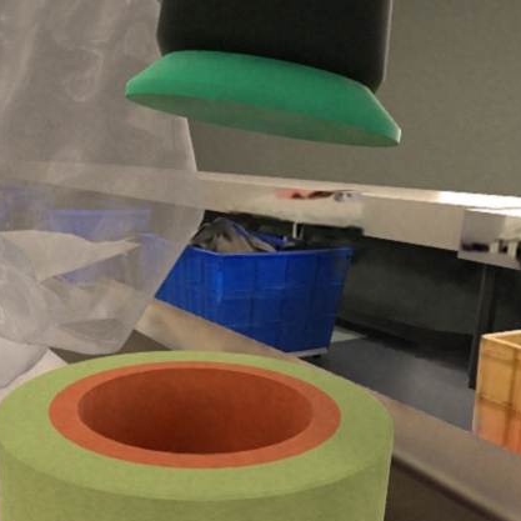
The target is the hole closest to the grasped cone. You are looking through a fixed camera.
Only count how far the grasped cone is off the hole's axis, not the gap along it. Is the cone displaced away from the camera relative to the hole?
No

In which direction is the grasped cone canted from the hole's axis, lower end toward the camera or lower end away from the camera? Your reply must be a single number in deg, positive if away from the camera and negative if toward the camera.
-2

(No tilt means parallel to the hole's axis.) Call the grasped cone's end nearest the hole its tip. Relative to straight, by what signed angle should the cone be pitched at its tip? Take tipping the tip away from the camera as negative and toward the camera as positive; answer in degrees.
-2°
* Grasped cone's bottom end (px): (262,122)
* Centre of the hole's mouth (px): (197,403)
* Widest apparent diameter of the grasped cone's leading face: 277 px
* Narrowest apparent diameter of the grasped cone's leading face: 26 px
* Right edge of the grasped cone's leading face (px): (397,146)
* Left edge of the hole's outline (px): (78,399)
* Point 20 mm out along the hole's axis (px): (198,339)
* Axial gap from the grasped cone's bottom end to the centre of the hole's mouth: 80.0 mm
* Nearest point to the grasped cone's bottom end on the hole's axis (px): (205,121)
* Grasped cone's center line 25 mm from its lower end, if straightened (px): (267,14)
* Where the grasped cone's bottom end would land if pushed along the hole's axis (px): (247,416)
